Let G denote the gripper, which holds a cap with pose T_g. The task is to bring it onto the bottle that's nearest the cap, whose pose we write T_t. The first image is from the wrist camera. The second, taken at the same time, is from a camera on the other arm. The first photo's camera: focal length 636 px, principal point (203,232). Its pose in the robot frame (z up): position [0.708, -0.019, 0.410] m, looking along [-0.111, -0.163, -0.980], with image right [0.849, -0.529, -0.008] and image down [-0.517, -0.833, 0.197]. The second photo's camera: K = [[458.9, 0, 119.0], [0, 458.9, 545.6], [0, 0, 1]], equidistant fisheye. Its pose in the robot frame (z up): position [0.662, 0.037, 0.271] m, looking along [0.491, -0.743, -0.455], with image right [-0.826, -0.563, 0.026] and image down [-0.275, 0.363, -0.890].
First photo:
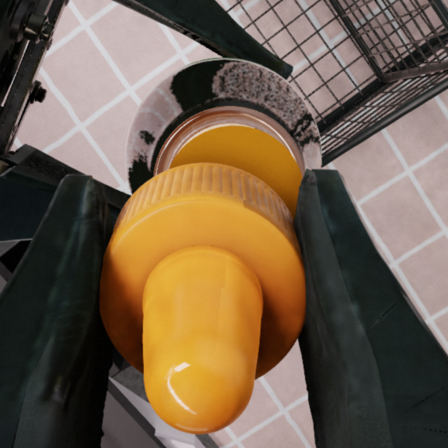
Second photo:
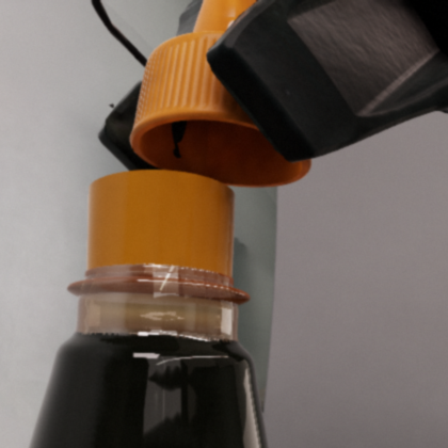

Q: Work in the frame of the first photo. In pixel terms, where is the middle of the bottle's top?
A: (233,197)
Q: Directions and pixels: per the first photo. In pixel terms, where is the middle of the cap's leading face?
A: (205,255)
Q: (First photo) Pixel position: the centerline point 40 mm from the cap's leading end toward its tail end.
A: (197,374)
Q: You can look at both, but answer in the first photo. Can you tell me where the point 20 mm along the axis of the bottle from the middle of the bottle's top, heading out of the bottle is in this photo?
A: (239,217)
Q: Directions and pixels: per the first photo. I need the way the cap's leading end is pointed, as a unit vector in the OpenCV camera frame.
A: [0.02, -0.29, 0.96]
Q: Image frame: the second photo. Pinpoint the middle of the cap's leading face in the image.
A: (220,156)
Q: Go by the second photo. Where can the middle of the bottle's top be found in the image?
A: (161,192)
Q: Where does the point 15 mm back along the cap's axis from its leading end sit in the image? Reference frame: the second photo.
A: (227,92)
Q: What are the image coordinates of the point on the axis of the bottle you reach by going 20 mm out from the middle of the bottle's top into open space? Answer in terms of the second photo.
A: (163,100)
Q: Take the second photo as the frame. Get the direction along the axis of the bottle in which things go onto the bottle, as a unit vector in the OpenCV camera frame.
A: [-0.03, 0.89, 0.46]
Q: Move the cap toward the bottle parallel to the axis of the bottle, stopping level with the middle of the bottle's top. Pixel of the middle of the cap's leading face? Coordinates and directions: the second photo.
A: (219,196)
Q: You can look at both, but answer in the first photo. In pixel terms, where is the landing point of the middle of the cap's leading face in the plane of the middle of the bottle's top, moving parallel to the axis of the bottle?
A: (205,244)
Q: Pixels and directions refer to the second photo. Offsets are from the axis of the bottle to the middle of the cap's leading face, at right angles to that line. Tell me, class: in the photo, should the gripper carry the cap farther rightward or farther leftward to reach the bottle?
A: It should carry it farther leftward.
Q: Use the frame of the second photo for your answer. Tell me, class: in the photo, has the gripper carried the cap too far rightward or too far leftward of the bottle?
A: It has carried it too far rightward.
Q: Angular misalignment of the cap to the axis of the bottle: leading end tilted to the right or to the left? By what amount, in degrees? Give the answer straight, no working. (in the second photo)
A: left, 5 degrees
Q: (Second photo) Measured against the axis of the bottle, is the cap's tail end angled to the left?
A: no
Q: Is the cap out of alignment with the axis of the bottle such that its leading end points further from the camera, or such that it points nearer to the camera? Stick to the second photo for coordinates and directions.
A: nearer
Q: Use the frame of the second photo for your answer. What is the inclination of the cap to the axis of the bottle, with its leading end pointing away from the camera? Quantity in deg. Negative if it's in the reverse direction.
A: -2
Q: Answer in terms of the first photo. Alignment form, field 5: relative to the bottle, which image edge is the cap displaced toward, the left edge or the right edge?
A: Left edge
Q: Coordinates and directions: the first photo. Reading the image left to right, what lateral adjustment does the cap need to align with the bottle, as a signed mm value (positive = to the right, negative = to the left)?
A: +5.1 mm
